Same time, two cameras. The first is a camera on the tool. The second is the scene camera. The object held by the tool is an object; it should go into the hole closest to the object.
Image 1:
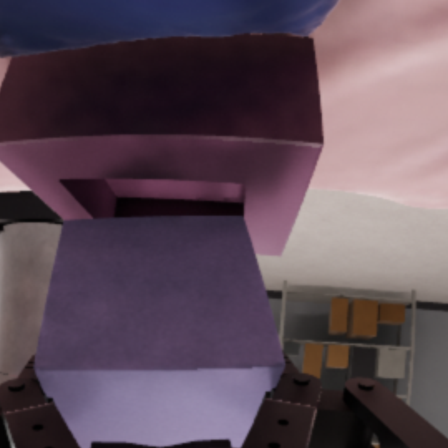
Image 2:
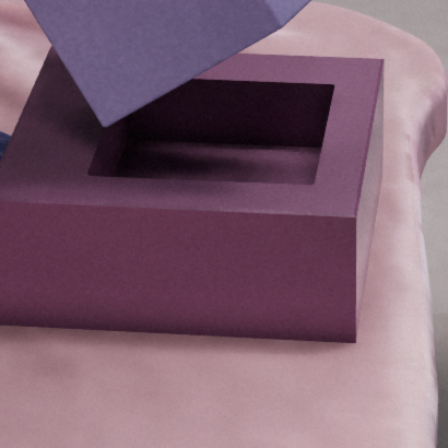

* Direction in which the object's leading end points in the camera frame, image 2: [0.52, 0.84, 0.14]
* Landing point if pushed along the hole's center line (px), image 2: x=228, y=130
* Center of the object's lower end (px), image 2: x=226, y=48

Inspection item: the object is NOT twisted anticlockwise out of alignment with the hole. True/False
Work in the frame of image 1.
True

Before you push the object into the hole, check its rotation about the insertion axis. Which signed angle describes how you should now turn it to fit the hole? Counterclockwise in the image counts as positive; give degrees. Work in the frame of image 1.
+8°
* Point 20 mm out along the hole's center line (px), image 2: x=213, y=73
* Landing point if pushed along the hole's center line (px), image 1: x=162, y=219
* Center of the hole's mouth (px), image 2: x=214, y=128
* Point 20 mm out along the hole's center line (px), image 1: x=157, y=257
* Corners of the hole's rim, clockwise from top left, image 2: x=123, y=76, x=335, y=84, x=313, y=185, x=86, y=175

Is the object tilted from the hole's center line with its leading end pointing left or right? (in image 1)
Left

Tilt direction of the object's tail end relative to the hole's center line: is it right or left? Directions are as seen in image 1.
Right
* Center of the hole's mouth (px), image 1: x=162, y=215
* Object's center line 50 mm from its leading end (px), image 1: x=157, y=376
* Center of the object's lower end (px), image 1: x=155, y=280
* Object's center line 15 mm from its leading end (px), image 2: x=202, y=8

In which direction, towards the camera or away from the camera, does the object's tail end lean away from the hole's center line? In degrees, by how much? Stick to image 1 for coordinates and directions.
Towards, 35 degrees

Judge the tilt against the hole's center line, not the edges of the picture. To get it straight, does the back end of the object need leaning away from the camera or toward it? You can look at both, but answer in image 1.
Away from the camera

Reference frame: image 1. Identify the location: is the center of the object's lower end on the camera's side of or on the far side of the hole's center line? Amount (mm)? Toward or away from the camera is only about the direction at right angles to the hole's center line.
Far side, 5 mm

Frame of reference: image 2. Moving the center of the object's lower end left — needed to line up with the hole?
Yes
